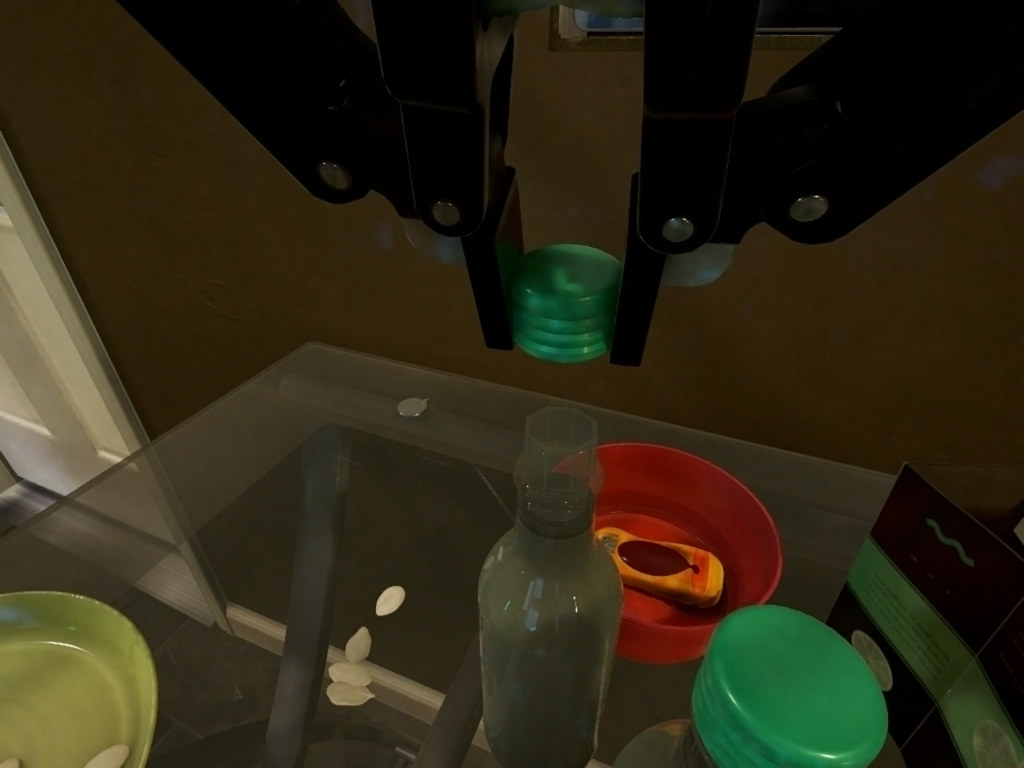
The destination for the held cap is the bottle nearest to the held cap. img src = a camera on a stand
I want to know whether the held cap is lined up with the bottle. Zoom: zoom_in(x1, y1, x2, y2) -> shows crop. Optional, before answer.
zoom_in(430, 200, 750, 520)
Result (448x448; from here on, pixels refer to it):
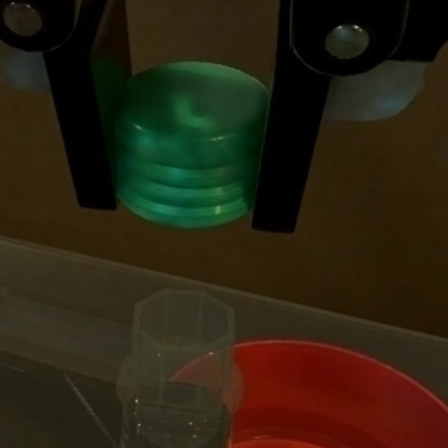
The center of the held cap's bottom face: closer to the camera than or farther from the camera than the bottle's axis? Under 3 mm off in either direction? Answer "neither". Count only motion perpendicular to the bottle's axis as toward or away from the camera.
neither
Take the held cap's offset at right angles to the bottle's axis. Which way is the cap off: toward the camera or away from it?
Away from the camera, 2.2 mm.
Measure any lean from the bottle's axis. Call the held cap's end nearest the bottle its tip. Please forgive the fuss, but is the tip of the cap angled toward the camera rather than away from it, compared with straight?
No
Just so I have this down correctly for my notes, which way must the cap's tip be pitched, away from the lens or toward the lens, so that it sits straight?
Toward
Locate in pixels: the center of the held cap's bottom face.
(188, 183)
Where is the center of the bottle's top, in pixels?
(183, 319)
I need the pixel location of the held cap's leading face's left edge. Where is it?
(113, 180)
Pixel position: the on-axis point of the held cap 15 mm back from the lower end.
(192, 106)
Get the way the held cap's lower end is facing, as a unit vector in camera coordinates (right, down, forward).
[0.02, 0.75, 0.66]
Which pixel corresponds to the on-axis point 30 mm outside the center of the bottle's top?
(193, 176)
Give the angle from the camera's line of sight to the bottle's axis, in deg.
53°
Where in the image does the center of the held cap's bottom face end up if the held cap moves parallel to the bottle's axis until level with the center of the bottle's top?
(180, 311)
